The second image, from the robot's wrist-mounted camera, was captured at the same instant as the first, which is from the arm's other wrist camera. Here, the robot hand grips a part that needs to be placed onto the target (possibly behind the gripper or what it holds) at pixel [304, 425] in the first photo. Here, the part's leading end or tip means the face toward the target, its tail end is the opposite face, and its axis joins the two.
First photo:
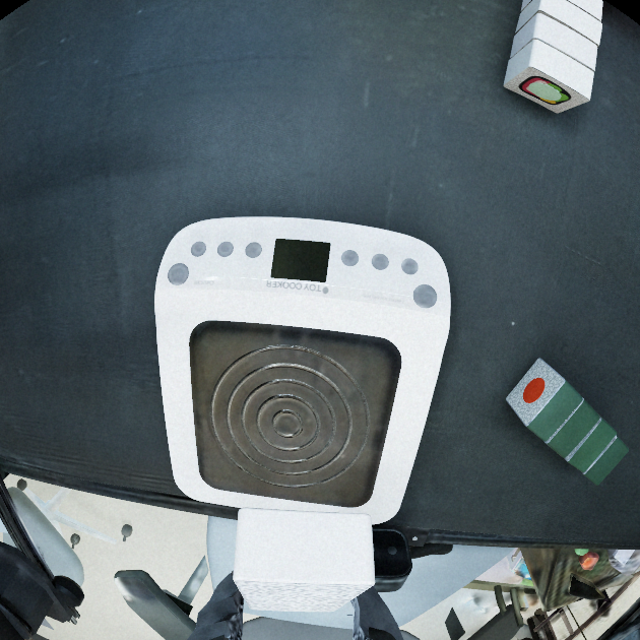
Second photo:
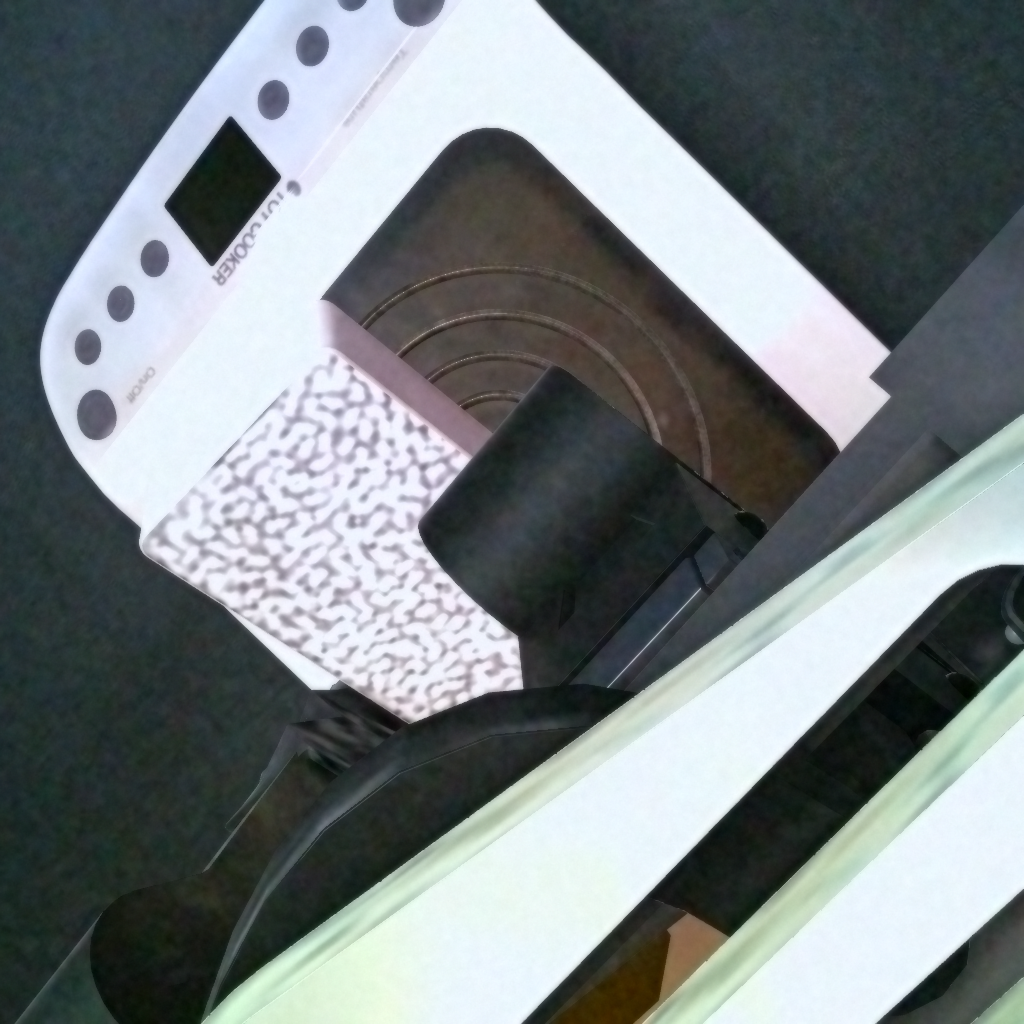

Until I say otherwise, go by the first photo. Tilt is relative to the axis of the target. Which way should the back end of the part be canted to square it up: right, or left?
It should be canted left.

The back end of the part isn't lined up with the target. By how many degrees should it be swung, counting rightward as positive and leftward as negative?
-9°

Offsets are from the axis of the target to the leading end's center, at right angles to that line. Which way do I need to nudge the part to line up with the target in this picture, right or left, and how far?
Left, 7 mm

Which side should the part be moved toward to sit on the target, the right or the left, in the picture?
left

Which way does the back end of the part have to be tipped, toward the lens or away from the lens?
Toward the lens

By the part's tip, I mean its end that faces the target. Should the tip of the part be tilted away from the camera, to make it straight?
Yes

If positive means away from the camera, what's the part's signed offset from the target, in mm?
-3 mm

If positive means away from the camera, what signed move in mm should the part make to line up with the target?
+3 mm
